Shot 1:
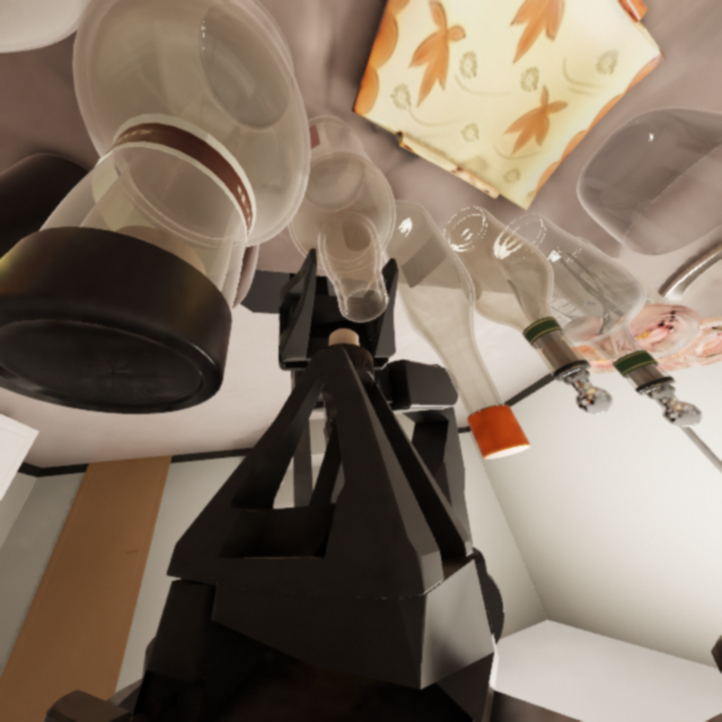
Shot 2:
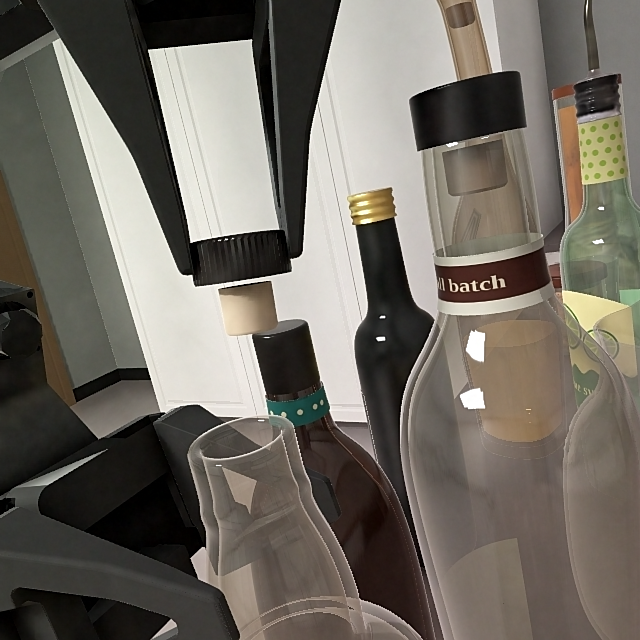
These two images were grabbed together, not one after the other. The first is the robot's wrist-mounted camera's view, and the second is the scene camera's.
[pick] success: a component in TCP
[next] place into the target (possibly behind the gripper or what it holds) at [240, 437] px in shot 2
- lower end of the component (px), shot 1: (343, 337)
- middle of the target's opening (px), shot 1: (364, 305)
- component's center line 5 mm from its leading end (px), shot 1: (343, 345)
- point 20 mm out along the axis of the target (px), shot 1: (370, 330)
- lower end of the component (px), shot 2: (252, 331)
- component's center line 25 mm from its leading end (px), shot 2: (238, 244)
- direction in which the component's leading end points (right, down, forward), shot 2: [0.15, 0.98, 0.11]
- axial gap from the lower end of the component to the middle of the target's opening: 25.8 mm
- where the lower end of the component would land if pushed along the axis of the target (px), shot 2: (272, 412)
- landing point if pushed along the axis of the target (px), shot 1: (338, 303)

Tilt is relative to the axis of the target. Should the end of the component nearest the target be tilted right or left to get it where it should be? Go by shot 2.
right

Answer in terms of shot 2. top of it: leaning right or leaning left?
right

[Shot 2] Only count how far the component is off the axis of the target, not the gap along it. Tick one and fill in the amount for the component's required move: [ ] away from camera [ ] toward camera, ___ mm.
Toward camera, 12.0 mm

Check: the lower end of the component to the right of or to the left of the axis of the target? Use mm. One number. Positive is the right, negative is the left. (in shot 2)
10.5

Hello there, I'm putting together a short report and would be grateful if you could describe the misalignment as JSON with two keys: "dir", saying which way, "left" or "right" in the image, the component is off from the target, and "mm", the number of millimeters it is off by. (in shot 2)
{"dir": "right", "mm": 10.5}

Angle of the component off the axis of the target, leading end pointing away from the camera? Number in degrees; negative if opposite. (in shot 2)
-6
